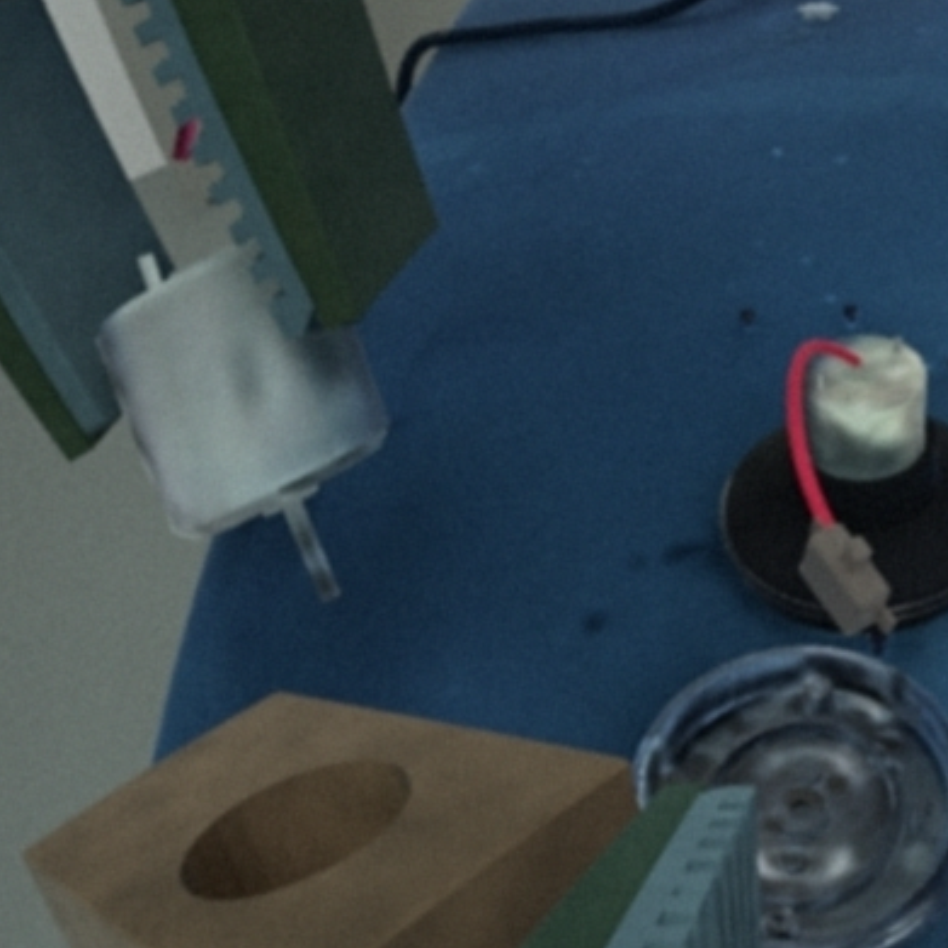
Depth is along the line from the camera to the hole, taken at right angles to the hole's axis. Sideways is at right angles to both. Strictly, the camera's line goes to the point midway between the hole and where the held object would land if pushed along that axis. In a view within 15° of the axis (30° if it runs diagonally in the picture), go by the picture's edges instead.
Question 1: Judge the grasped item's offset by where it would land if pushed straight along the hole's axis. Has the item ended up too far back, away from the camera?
Yes

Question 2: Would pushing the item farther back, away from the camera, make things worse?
Yes

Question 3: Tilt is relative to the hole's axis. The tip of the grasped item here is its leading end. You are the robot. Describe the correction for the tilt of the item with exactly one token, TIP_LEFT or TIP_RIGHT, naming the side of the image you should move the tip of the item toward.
TIP_LEFT

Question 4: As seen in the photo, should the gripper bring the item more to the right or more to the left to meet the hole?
It should bring it more to the left.

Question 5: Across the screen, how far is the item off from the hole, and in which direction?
11.2 mm to the right
